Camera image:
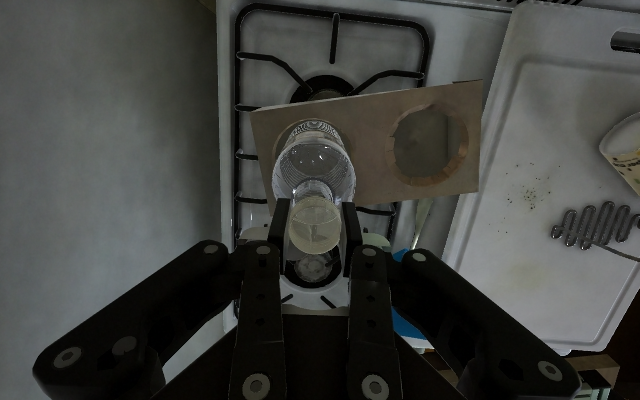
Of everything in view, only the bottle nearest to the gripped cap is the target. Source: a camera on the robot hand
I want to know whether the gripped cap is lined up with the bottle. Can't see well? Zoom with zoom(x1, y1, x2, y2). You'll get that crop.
zoom(270, 170, 370, 270)
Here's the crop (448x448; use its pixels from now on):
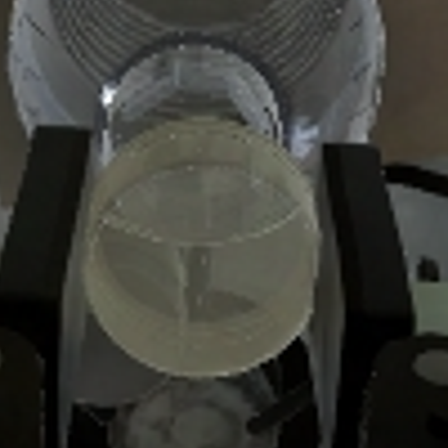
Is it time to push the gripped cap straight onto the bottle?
Yes. It's lined up and straight, so push it straight on.
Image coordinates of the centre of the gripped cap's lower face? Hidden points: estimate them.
(202, 227)
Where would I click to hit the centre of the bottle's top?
(193, 157)
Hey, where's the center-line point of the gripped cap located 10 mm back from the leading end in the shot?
(203, 262)
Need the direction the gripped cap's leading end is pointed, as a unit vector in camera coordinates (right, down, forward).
[-0.02, -0.32, 0.95]
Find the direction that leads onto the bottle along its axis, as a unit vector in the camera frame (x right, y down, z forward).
[-0.01, -0.35, 0.94]
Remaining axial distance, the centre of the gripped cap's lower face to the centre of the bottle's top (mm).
23 mm
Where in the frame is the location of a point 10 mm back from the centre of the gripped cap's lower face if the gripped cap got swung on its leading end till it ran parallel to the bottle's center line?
(202, 264)
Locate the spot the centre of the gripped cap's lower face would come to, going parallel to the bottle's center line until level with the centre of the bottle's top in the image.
(203, 158)
